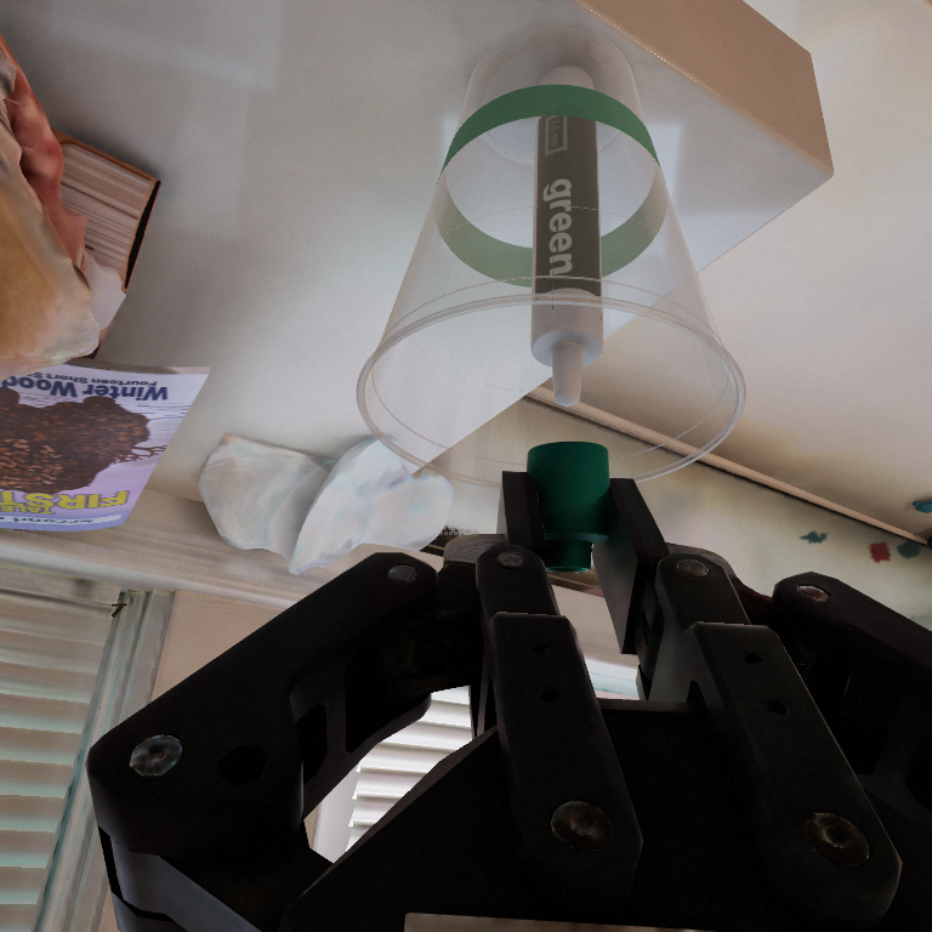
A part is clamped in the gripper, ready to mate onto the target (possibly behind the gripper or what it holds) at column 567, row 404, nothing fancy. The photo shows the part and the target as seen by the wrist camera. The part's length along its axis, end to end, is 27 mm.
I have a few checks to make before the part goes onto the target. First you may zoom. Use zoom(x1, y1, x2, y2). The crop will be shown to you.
zoom(460, 340, 690, 570)
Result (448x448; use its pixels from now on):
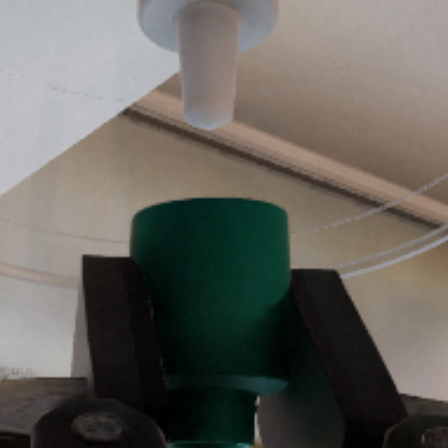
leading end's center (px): (208, 214)
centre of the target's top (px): (208, 126)
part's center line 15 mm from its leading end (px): (207, 340)
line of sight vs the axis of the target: 60 degrees
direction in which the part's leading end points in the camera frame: [0.04, -0.97, 0.24]
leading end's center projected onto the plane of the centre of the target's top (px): (209, 118)
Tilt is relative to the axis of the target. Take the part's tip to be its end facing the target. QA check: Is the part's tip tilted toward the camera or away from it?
The tip is tilted 11° toward the camera.
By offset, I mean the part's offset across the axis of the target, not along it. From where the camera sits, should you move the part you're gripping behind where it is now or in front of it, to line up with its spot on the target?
Behind
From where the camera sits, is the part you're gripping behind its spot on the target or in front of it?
In front
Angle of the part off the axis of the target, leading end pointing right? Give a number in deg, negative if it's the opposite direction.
1
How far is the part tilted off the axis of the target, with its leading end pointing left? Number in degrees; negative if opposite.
-1
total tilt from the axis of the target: 11 degrees
